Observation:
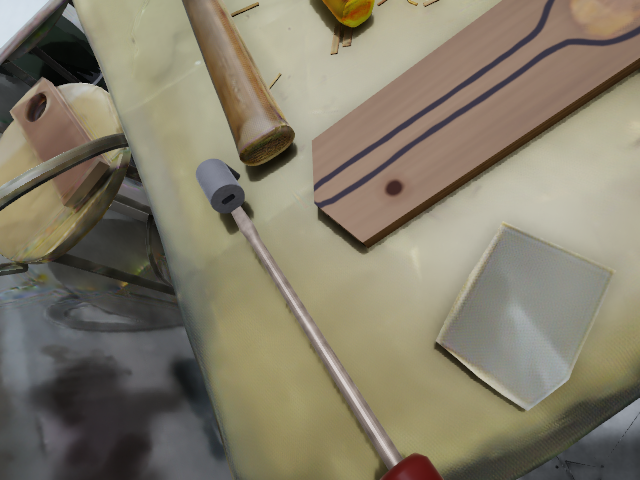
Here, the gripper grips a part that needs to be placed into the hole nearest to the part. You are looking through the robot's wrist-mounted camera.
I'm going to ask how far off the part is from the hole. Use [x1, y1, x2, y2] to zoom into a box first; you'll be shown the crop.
[170, 160, 270, 260]
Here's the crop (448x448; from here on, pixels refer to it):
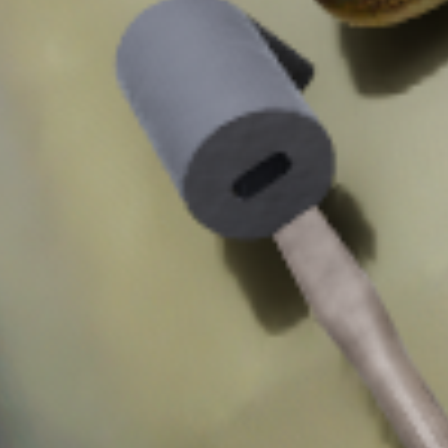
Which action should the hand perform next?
Shift the part 0.5 mm left and 2.0 mm towards the camera. Then slide it straight in.
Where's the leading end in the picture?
(296, 223)
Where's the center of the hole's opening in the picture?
(261, 176)
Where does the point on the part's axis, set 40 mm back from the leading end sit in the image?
(417, 416)
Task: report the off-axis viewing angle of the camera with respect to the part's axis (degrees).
40°
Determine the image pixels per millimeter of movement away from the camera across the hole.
6.0
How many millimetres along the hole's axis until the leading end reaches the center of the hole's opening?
9.4 mm
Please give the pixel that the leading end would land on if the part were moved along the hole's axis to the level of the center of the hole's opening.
(271, 184)
